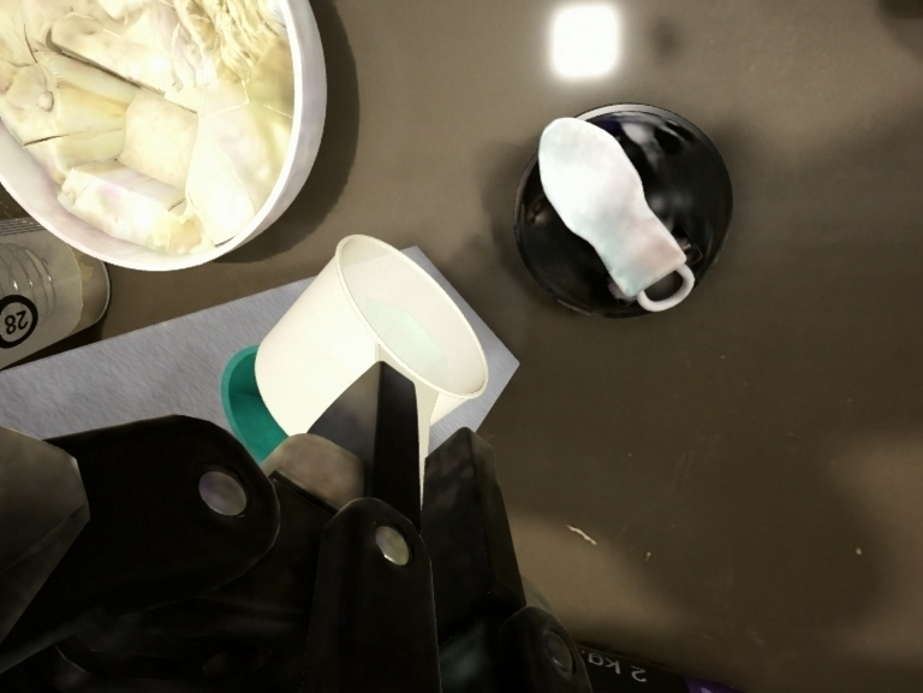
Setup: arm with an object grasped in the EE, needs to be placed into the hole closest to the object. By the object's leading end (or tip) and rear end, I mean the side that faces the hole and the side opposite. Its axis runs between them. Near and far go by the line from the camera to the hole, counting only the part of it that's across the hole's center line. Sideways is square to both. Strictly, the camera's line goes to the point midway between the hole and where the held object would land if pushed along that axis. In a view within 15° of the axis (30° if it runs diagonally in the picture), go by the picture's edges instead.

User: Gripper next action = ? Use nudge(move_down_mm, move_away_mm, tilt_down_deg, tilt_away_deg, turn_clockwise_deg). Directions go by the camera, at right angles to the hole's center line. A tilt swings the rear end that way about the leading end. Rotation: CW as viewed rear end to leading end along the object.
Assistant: nudge(0.4, 1.9, -1, -1, 0)
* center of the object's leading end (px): (324, 399)
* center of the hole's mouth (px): (307, 418)
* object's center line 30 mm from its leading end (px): (400, 330)
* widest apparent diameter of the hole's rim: 173 px
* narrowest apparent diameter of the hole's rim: 109 px
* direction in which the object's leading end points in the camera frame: [-0.71, 0.60, 0.37]
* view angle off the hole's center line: 53 deg
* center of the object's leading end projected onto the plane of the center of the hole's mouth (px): (302, 420)
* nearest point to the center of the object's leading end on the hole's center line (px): (328, 397)
